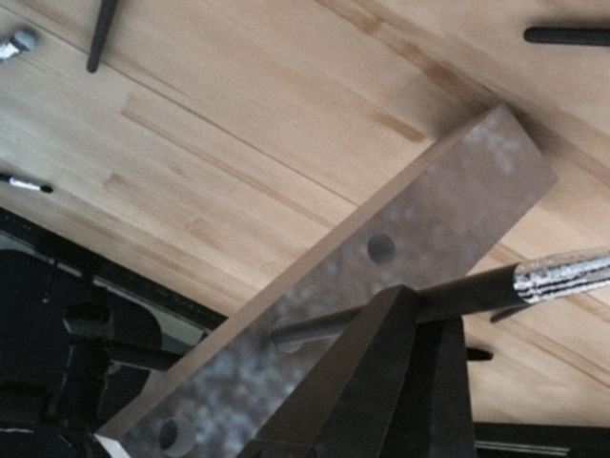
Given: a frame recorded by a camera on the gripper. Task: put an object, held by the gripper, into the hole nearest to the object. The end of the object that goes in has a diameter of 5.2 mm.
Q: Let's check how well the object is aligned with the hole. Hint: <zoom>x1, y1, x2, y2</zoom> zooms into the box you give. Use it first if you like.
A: <zoom>200, 290, 310, 400</zoom>
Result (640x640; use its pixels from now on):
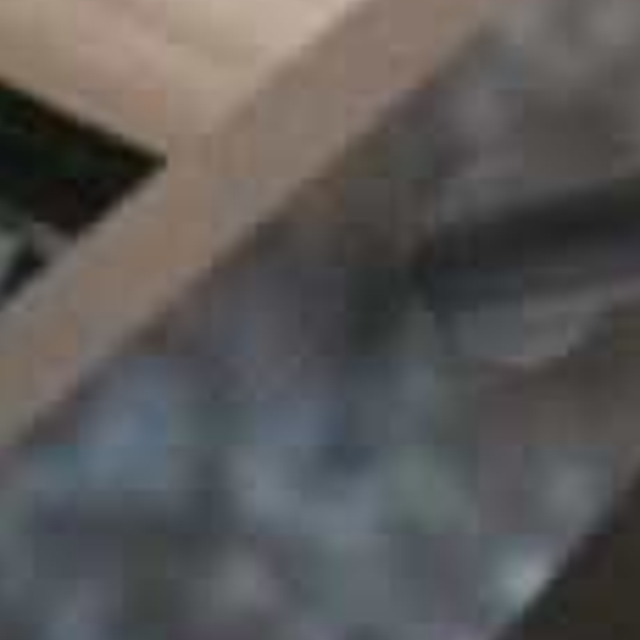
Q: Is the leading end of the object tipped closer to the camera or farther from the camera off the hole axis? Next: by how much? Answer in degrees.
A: Farther, 0.2°
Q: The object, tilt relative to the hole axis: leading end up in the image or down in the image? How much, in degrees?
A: Up, 0.1°
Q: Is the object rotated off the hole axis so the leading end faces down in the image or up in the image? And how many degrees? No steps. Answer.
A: Up, 0.1°
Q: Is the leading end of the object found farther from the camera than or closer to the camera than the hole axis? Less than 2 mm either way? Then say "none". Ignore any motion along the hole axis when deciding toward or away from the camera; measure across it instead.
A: Closer
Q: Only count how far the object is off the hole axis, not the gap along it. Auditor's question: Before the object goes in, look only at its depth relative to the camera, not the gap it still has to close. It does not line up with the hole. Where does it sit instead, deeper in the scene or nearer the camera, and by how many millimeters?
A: Nearer the camera, 4.3 mm
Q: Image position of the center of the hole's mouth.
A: (514, 259)
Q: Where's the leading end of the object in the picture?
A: (439, 273)
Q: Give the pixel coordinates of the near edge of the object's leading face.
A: (397, 282)
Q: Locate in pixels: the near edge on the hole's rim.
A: (418, 281)
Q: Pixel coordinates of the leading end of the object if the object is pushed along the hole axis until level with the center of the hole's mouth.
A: (432, 274)
